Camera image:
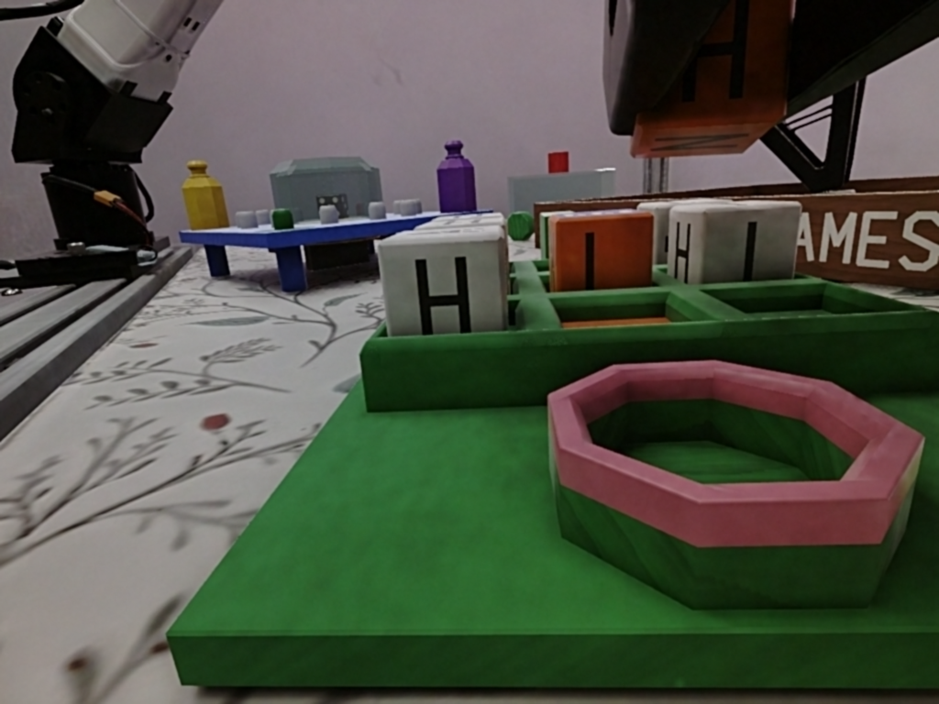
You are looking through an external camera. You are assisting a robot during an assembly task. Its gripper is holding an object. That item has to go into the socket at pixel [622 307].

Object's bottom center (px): (696, 142)
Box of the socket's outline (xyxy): [549, 291, 717, 327]
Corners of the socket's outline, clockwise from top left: (549, 298), (669, 291), (717, 319), (562, 327)
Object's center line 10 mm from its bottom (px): (701, 77)
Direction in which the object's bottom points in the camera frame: [-0.01, 0.99, 0.13]
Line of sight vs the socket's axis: 77°
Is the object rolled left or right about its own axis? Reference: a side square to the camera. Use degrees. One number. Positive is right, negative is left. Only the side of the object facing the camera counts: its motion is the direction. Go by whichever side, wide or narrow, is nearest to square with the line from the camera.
9
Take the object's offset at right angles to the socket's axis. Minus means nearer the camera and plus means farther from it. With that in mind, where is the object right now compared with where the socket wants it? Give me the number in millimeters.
+4 mm
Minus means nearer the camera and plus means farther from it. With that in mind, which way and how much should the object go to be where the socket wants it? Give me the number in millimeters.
-4 mm
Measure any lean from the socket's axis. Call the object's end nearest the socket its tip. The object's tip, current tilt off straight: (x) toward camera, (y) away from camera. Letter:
x
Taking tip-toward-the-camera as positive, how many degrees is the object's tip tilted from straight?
11 degrees
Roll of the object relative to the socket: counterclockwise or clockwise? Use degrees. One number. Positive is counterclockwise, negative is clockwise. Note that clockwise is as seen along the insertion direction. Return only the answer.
-10
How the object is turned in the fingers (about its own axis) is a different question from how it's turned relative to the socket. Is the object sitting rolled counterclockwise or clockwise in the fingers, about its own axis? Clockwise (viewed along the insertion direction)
Clockwise
